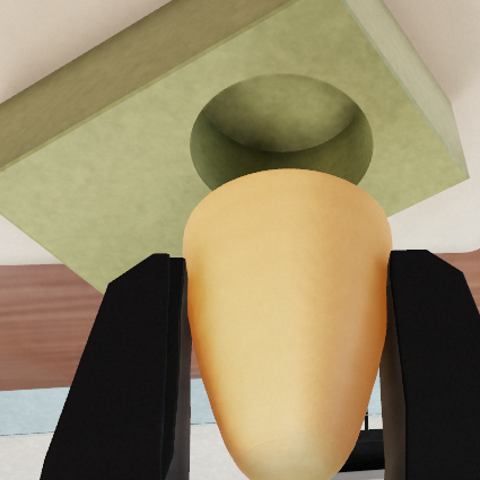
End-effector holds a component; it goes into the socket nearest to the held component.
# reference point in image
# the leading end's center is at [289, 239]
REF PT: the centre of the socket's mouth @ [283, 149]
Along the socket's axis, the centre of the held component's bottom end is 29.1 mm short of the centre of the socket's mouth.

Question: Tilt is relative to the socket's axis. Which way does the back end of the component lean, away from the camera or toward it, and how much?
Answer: Away from the camera, 3.3 degrees.
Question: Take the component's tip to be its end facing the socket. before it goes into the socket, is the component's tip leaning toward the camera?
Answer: yes
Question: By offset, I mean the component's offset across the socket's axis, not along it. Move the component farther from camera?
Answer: Yes
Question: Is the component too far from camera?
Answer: No
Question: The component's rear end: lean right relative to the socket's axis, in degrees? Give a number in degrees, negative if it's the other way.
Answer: -0.5
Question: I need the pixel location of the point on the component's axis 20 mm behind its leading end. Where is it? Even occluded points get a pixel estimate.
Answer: [290, 337]
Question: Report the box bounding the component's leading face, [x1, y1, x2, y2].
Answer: [183, 165, 390, 303]
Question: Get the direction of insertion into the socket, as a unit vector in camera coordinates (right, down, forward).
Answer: [-0.10, -0.69, 0.72]
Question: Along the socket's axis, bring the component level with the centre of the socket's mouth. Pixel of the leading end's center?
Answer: [286, 131]
